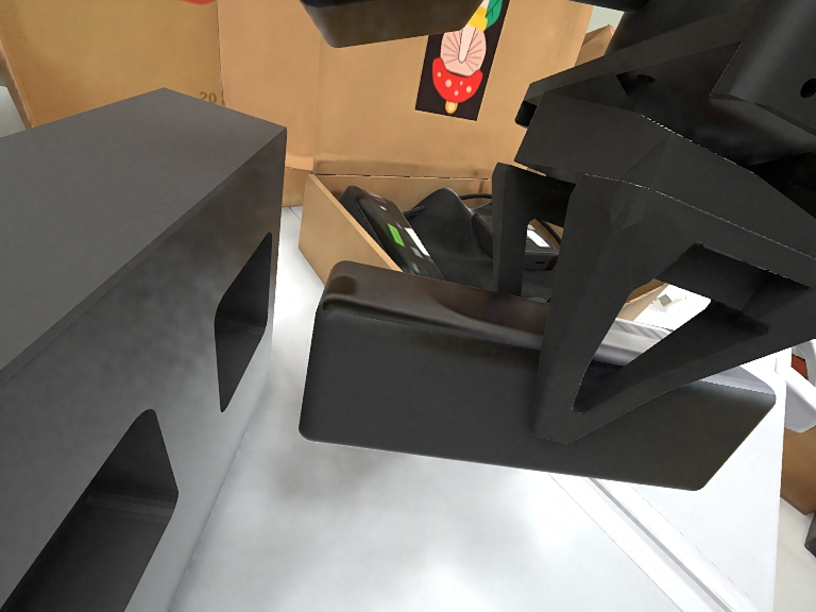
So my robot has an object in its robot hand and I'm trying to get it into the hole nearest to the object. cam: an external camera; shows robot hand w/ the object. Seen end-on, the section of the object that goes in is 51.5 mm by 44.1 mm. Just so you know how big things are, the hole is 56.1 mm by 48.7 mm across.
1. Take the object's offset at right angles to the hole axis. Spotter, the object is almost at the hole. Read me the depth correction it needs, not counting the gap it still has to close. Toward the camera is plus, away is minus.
-15.0 mm
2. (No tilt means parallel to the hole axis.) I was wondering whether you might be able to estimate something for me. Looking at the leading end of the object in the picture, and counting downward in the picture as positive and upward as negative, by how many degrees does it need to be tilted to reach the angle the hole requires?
-4°
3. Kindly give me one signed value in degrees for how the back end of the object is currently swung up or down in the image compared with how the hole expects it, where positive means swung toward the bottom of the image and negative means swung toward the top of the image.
-4°
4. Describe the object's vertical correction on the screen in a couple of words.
Move it up
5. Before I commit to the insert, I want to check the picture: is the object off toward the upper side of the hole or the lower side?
It's off toward the lower side in the picture.
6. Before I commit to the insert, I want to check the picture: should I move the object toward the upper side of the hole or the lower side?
Move it toward the upper side in the picture.
